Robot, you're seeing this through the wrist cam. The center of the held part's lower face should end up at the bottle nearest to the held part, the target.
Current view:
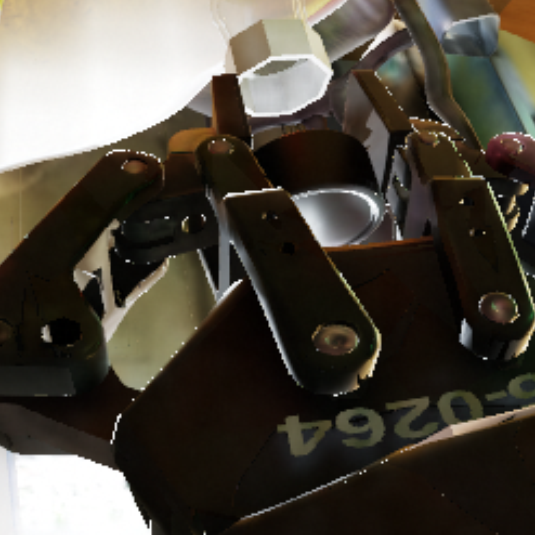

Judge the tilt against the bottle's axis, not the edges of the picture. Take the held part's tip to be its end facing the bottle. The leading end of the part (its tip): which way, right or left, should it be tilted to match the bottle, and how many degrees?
Left, 2°
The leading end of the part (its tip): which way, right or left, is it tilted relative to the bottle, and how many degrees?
Right, 2°
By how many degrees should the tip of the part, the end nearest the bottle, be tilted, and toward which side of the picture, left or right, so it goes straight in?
2° to the left
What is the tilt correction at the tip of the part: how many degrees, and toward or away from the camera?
9° toward the camera
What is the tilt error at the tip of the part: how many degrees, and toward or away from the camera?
9° away from the camera
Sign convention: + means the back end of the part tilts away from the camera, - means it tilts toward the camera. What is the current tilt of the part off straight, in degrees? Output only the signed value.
-9
